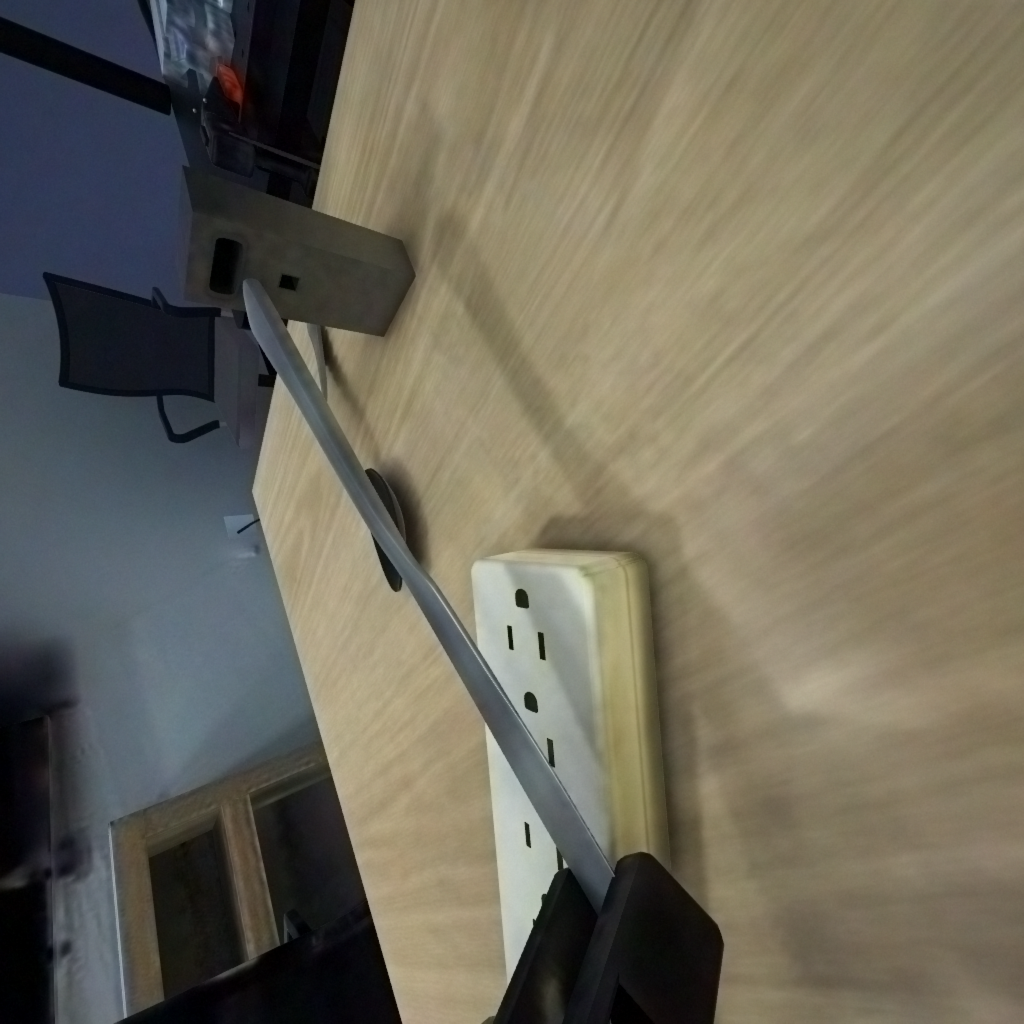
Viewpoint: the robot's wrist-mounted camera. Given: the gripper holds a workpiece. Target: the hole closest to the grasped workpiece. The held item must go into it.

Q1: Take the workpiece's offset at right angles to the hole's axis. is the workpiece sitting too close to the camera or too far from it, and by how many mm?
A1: too close to the camera, 4.3 mm
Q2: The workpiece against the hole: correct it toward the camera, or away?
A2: away
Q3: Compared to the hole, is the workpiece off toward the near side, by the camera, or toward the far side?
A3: Toward the near side, 4.3 mm.
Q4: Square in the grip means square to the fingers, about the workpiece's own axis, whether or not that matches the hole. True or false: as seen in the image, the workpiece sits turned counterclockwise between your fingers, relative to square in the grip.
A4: True
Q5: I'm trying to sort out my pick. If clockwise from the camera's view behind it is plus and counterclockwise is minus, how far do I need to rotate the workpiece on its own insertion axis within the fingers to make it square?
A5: 13°
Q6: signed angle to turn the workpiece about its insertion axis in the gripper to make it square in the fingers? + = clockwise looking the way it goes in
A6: +13°
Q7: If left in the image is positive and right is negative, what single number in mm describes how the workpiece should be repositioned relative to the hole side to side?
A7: +4.7 mm
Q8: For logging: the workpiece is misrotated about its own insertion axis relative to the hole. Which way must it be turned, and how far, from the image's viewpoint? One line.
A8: clockwise 13 degrees
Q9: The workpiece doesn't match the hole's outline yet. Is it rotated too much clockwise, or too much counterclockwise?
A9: It's rotated too much counterclockwise.
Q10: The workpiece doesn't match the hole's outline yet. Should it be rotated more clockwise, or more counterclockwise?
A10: It should be rotated more clockwise.
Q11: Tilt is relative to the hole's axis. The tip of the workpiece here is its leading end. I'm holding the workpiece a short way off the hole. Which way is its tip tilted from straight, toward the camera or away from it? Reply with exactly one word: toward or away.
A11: away
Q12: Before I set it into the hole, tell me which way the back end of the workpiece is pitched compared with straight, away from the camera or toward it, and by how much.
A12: Toward the camera by 7°
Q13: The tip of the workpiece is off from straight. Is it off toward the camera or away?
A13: away
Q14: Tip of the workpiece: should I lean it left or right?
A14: Right.
